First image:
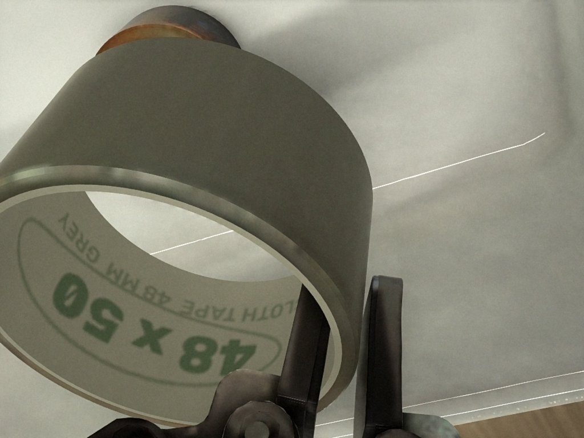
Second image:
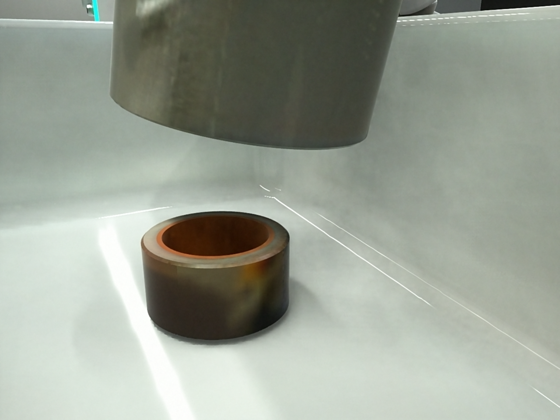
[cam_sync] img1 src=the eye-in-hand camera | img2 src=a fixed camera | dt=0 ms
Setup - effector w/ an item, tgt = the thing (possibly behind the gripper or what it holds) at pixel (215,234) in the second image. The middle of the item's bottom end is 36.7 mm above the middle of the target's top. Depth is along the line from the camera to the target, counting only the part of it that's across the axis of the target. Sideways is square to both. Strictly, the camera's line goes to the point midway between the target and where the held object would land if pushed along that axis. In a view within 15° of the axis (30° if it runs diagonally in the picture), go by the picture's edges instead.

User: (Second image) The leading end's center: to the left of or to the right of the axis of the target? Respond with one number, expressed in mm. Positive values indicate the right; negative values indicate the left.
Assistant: +10.5

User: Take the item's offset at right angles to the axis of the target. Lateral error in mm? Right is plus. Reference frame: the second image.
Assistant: 10.5 mm

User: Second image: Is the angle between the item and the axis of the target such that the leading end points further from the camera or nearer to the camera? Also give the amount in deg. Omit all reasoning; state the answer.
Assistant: further, 5 degrees

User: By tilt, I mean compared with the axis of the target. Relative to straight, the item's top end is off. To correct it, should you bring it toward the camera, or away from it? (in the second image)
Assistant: away

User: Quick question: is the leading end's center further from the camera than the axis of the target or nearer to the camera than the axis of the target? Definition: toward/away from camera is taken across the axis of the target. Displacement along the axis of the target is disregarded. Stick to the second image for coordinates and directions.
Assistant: further

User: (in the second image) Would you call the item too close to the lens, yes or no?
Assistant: No

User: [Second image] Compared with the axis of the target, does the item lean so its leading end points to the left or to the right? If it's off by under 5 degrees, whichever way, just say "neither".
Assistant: left

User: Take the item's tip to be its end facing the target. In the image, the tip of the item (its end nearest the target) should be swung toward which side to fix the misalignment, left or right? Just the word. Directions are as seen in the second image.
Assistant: right
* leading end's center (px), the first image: (211, 186)
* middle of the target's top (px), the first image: (161, 100)
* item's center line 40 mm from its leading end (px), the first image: (166, 301)
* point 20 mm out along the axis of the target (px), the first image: (143, 126)
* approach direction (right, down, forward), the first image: [0.08, -0.54, 0.84]
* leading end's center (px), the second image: (243, 109)
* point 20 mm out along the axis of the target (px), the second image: (213, 173)
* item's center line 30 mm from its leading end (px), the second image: (258, 17)
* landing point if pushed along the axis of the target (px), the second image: (245, 211)
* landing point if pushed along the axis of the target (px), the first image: (233, 129)

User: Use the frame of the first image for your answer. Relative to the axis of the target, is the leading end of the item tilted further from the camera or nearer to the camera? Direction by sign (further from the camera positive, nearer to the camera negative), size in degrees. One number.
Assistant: -11
